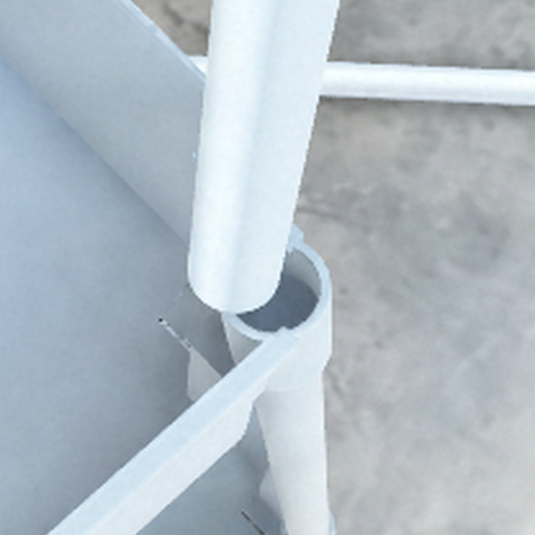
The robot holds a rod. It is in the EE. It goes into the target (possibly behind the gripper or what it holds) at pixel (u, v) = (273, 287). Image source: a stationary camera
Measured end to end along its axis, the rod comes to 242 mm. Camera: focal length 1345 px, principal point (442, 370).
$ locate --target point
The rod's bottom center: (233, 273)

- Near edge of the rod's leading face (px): (241, 313)
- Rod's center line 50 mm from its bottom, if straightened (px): (202, 136)
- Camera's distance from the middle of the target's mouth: 21.7 cm
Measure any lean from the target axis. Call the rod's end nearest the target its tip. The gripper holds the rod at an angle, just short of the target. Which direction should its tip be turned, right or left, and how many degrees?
Right, 10 degrees
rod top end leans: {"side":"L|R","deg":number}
{"side":"R","deg":10}
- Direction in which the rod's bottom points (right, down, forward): [-0.21, 0.43, 0.88]
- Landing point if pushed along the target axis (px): (235, 281)
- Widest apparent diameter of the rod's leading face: 92 px
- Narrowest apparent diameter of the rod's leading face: 78 px
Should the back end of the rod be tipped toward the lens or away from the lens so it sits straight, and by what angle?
Toward the lens, 9°
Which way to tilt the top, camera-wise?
Toward the camera.
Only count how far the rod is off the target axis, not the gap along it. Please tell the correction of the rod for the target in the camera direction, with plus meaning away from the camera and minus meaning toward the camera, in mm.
-2.0 mm
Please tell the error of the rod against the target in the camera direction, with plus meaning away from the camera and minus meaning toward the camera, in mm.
+2.0 mm
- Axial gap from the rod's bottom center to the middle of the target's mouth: 3.9 mm
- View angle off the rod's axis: 30°
